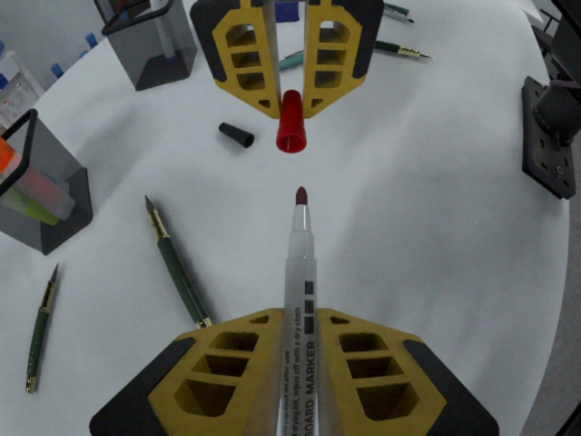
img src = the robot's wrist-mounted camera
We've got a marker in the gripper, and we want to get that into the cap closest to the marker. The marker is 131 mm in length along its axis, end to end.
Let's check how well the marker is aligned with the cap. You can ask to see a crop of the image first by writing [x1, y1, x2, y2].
[240, 100, 410, 270]
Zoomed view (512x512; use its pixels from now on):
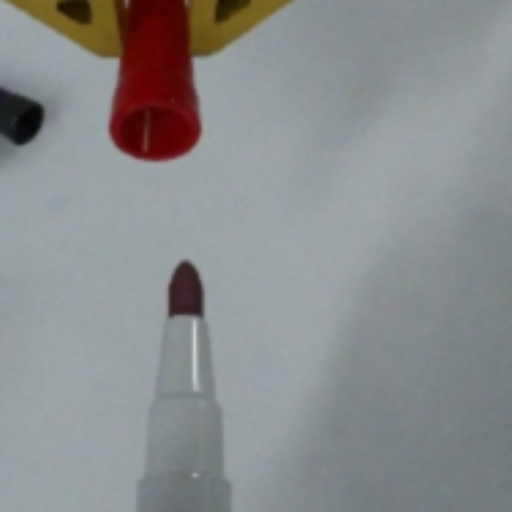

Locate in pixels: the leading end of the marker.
(185, 262)

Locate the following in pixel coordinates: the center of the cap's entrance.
(155, 132)

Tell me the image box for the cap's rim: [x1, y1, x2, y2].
[120, 108, 190, 155]

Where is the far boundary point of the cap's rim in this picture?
(155, 155)

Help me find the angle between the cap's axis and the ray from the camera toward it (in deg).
48°

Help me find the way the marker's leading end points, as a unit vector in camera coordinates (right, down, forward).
[0.02, -0.94, 0.35]

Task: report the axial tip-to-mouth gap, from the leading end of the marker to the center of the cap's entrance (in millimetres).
25 mm

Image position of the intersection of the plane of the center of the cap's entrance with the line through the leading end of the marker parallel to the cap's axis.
(185, 123)

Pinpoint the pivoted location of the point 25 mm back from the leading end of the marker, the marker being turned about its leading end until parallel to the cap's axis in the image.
(185, 442)

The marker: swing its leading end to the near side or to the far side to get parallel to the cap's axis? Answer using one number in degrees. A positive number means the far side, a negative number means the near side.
7

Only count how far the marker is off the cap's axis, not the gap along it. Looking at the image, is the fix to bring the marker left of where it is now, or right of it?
The fix is to bring it left.

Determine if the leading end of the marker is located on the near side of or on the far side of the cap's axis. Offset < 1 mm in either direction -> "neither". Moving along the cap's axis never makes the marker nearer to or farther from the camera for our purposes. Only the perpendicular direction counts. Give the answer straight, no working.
near side

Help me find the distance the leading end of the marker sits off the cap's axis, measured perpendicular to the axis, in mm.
5 mm
